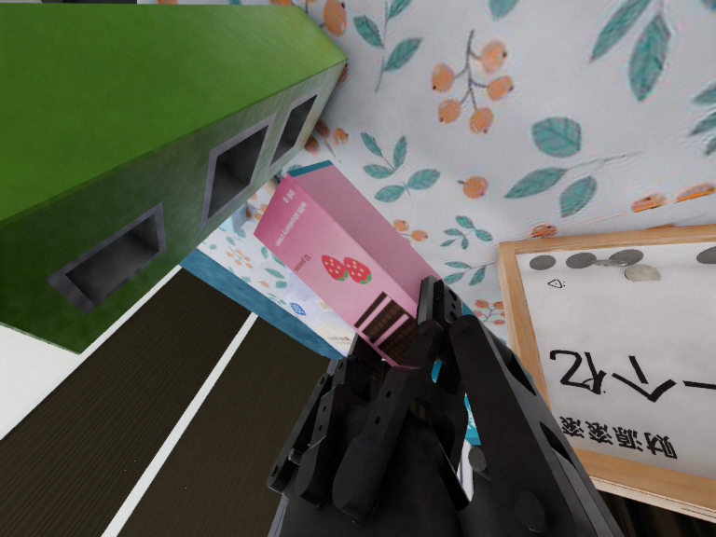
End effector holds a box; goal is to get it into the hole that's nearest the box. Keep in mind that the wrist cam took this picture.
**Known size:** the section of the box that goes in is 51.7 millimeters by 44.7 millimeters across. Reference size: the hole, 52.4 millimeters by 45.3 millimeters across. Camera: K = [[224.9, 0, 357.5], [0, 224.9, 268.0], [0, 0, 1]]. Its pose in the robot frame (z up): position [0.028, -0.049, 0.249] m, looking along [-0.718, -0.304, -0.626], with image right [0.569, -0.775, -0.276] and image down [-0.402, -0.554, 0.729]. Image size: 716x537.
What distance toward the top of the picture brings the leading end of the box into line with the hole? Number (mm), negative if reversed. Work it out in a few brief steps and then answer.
Leading end at [290, 196], hole at [237, 173]
Gap along the axis ≈ 32.0 mm
Pushed straight in, it lands at [242, 160]
Its miss has a component of 14.2 px toward the top of the picture
Scale that way ≈ 1.69 px/mm
Offset = 14.2 / 1.69 = 8.4 mm
Answer: -8.4
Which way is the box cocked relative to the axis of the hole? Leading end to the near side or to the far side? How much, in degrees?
far side, 12 deg
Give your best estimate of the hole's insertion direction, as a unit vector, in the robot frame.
[0.00, 1.00, 0.00]
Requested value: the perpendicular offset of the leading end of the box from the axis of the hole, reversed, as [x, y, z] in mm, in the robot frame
[-9.4, 0.0, 2.6]
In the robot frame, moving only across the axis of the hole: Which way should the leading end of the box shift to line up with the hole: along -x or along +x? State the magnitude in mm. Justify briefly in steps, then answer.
Move toward the bottom of the picture ≈ 8.4 mm, along [-0.70, 0.00, 0.72]
Move to the far side ≈ 5.0 mm, along [-0.72, 0.00, -0.70]
x: 8.4 × -0.7 + 5.0 × -0.72 = -9.5 mm
Answer: -x, 9.5 mm
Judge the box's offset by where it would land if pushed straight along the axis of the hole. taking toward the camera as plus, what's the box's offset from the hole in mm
+5.0 mm
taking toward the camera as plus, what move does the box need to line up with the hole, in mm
-5.0 mm
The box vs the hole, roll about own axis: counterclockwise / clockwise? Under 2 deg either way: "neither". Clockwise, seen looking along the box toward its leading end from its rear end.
clockwise
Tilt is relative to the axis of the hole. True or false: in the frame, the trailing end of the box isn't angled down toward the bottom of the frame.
False
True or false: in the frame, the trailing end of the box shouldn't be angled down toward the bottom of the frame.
True
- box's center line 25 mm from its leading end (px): [319, 225]
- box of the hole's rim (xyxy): [207, 124, 269, 220]
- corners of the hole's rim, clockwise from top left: [217, 156], [269, 124], [249, 184], [207, 220]
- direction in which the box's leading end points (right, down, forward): [-0.70, -0.70, -0.11]
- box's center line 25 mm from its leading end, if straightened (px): [323, 220]
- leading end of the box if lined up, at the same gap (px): [283, 207]
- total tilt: 15 deg
